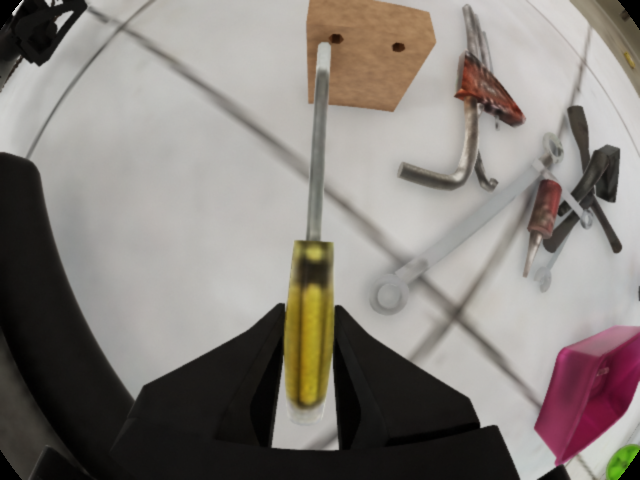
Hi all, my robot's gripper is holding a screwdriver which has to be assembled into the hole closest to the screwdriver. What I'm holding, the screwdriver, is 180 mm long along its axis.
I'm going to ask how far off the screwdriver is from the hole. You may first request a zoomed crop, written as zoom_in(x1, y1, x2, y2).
zoom_in(280, 0, 380, 100)
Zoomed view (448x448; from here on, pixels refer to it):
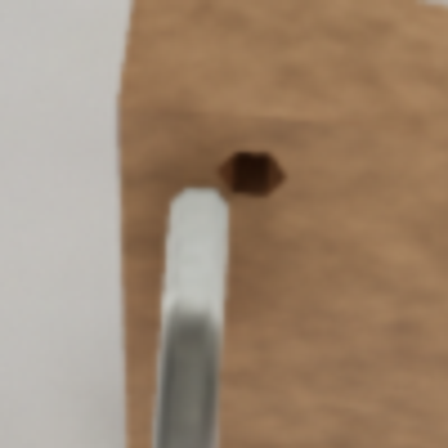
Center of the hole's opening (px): (251, 174)
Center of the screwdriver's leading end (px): (199, 204)
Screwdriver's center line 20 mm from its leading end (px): (190, 334)
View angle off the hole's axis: 45°
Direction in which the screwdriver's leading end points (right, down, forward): [0.06, -1.00, 0.03]
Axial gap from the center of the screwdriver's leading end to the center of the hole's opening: 2.0 mm
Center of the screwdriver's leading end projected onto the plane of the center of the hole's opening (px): (200, 192)
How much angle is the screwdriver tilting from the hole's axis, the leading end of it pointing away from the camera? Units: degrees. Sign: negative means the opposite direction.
1
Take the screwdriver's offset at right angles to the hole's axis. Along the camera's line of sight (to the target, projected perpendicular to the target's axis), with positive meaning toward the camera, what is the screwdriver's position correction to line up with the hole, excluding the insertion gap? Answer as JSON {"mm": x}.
{"mm": 3.7}
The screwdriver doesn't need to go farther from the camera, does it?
No, it doesn't.
